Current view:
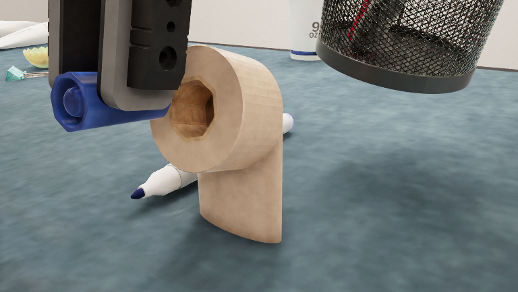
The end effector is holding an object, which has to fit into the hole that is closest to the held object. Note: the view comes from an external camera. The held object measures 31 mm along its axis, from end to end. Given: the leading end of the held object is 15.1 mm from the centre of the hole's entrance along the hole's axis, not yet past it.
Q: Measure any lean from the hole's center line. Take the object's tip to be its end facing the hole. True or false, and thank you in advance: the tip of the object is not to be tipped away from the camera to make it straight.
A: True

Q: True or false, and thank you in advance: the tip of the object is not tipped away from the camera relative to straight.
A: False

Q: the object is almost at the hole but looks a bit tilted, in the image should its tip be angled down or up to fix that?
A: its tip should be angled down.

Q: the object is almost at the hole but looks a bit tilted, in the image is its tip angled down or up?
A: its tip is angled up.

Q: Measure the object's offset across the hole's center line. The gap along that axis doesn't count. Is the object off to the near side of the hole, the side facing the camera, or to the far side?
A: far
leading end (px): [154, 96]
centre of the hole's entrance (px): [192, 109]
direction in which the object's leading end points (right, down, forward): [0.52, -0.16, 0.84]
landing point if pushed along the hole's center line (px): [186, 100]
